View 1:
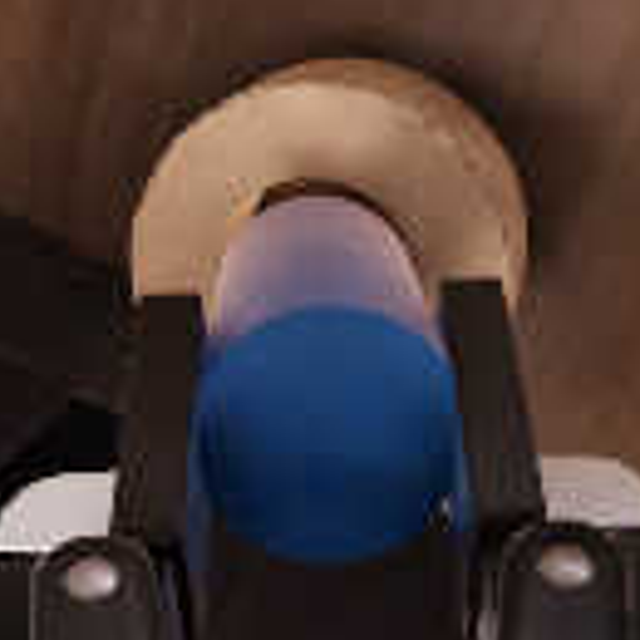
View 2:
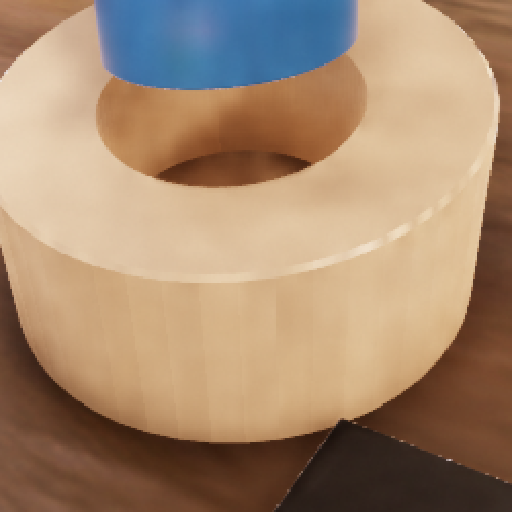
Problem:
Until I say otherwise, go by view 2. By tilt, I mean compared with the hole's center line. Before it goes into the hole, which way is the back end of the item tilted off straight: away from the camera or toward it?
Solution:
The back end is tilted 15° away from the camera.
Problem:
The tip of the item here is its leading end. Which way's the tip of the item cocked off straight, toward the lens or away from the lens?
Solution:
Toward
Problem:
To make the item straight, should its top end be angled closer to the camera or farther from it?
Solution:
It should be angled closer to the camera.
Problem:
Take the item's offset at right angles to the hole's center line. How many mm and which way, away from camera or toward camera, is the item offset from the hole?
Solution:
1.7 mm away from the camera.
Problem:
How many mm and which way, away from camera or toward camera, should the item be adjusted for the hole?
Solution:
1.7 mm toward the camera.
